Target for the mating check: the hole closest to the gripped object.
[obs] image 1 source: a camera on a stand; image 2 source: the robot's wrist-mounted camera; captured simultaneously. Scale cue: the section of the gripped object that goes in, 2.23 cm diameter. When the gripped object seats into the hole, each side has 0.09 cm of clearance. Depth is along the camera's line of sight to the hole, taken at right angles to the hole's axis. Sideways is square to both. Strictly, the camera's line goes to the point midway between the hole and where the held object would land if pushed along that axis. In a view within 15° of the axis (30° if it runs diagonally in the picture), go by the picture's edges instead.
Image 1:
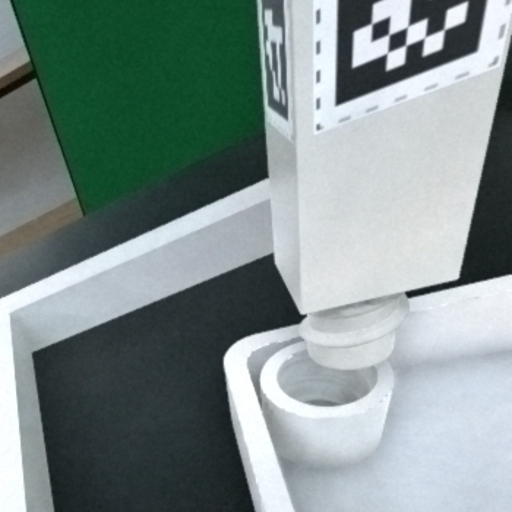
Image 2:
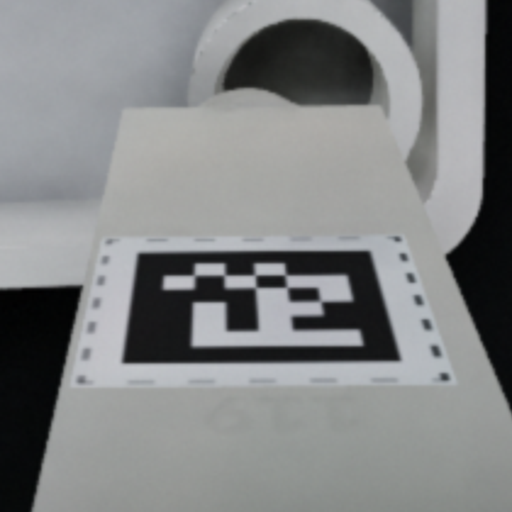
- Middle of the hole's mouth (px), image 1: [324, 375]
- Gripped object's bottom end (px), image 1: [348, 349]
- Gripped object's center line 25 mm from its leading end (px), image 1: [352, 272]
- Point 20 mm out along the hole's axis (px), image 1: [328, 321]
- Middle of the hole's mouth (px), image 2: [301, 106]
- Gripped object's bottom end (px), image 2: [246, 156]
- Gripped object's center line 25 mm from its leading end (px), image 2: [251, 223]
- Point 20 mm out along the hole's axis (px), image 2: [309, 138]
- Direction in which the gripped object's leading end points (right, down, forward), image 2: [0.01, -0.40, 0.91]
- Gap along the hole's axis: 2.1 mm
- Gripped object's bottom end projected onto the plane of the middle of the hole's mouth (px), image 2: [246, 152]
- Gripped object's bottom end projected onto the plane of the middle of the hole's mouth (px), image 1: [347, 355]
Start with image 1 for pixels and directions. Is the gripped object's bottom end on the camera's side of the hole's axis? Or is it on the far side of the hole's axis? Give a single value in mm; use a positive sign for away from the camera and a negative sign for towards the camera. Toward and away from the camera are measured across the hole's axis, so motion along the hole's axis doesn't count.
+8.6
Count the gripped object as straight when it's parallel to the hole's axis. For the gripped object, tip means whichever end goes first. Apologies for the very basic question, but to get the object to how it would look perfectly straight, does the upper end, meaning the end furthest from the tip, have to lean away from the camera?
No
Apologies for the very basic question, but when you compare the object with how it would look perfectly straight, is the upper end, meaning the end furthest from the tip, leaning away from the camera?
Yes
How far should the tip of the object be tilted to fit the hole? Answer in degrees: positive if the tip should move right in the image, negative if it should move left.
-2.7°
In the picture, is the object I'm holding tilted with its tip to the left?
No
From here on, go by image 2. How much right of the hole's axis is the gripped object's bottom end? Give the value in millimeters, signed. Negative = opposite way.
-7.5
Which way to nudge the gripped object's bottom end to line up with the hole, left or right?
Right
